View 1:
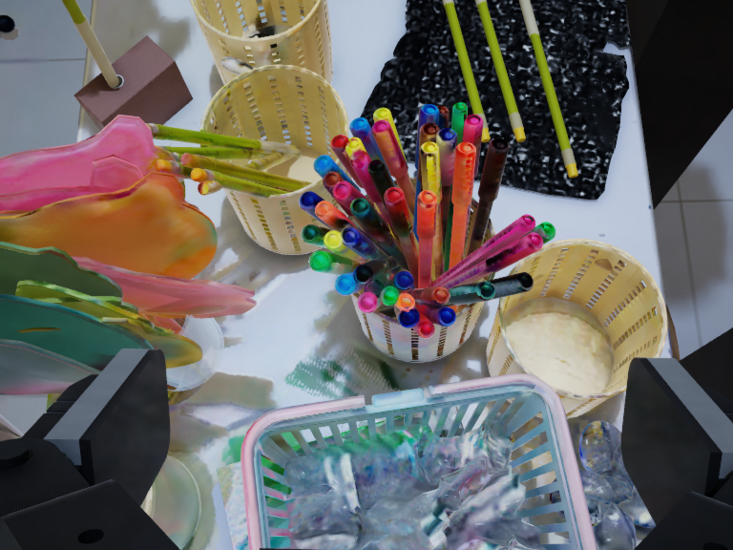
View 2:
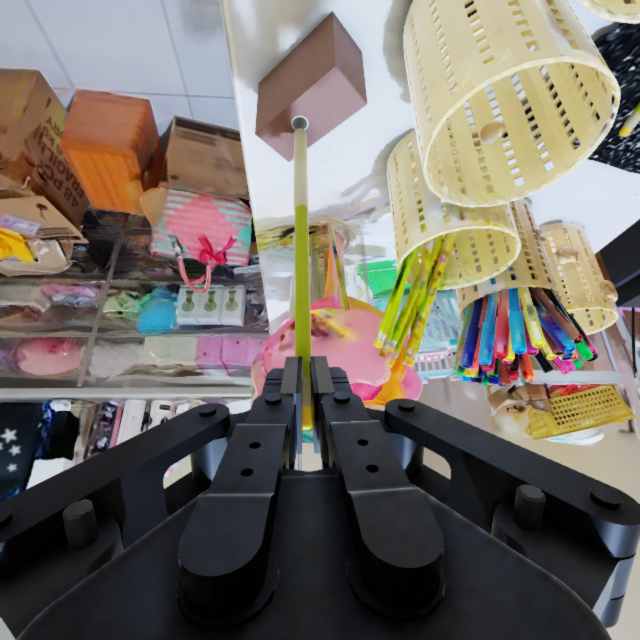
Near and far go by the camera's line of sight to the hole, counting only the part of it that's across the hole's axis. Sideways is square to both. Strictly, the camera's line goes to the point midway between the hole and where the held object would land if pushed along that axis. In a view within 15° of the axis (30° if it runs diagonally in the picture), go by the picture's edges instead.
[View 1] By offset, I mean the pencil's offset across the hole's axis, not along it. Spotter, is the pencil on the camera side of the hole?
Yes
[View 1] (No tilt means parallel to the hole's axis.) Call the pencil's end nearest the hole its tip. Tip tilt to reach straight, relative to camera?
3° away from the camera.
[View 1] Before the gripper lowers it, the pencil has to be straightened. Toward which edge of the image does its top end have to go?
Left
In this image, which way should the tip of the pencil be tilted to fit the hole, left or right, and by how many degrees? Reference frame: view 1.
Right, 3 degrees
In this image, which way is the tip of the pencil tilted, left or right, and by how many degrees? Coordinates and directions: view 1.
Left, 3 degrees
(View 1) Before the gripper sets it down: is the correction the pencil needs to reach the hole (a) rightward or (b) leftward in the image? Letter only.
a
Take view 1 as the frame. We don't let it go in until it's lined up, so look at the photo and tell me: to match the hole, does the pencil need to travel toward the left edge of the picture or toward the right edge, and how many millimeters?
Toward the right edge, 2 mm
